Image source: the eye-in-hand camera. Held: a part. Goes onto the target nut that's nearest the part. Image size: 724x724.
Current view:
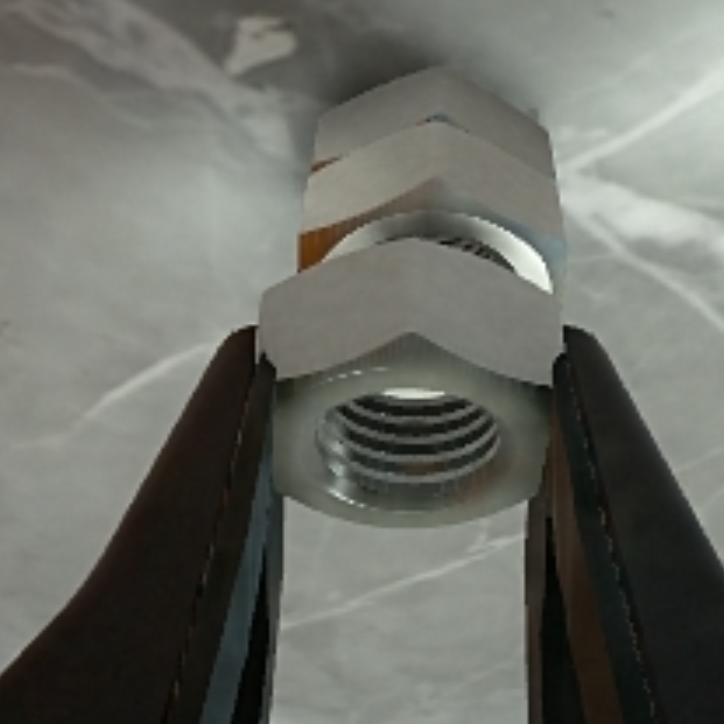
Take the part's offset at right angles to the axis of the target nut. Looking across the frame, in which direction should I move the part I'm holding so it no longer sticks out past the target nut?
To the right.
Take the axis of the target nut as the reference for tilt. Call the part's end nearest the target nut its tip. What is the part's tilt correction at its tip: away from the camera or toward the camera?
The tip needs 10.8° away from the camera.
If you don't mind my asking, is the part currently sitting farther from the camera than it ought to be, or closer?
closer
